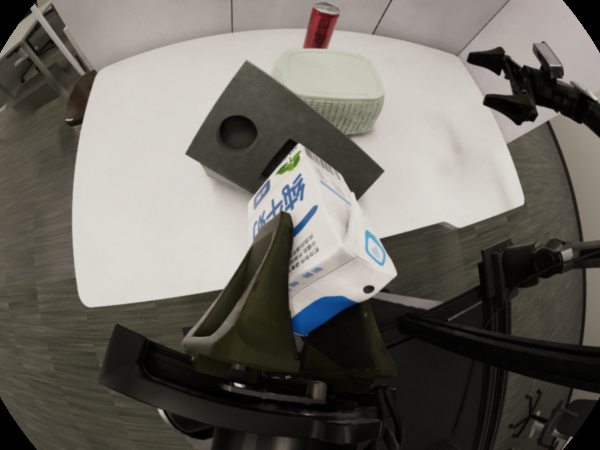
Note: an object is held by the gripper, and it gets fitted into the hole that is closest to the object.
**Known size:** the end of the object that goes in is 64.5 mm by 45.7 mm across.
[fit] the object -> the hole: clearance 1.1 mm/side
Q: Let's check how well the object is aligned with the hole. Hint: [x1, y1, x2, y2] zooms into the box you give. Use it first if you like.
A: [120, 20, 470, 370]
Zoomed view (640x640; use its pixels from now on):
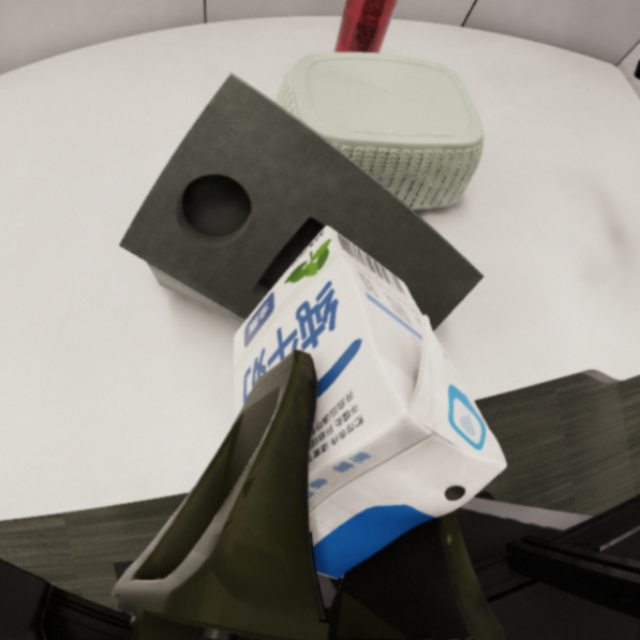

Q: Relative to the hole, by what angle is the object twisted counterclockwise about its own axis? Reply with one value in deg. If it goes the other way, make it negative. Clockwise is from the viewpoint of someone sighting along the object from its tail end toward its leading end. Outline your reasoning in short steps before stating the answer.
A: Across its leading end, its midline runs from (274, 353) to (365, 251)
Matched to the hole, that would run from (275, 354) to (364, 251)
So it's rolled about 1° clockwise
=> -1

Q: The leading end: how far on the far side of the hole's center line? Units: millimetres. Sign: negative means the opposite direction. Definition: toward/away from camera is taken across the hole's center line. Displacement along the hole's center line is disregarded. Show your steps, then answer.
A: Leading end at (317, 305), hole at (307, 272)
Gap along the axis ≈ 104.4 mm
Pushed straight in, it lands at (296, 237)
Its miss has a component of 36.6 px toward the camera
Scale that way ≈ 1.41 px/mm
Offset = 36.6 / 1.41 = 26.0 mm
=> -26.0

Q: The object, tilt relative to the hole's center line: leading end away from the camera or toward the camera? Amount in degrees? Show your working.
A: Leading end at (317, 305)
50 mm back along its center line: (330, 375)
If it were straight, that would be at (336, 368)
The difference has a component of 5.5 px away from the camera
At about 2.42 px/mm, that's 5.5 / 2.42 = 2.3 mm
Its tail end leans asin(2.3 / 50) = 3° that way, so its leading end points toward the camera
=> toward, 3 degrees

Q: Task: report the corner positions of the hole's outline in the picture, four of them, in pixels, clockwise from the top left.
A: (309, 213), (364, 254), (305, 325), (249, 291)

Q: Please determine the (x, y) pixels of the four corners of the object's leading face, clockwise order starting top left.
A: (326, 221), (401, 280), (310, 374), (236, 331)

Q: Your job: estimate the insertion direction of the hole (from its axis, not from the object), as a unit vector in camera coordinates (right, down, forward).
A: [-0.15, -0.56, 0.81]

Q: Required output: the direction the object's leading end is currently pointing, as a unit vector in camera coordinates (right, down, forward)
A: [-0.12, -0.61, 0.78]
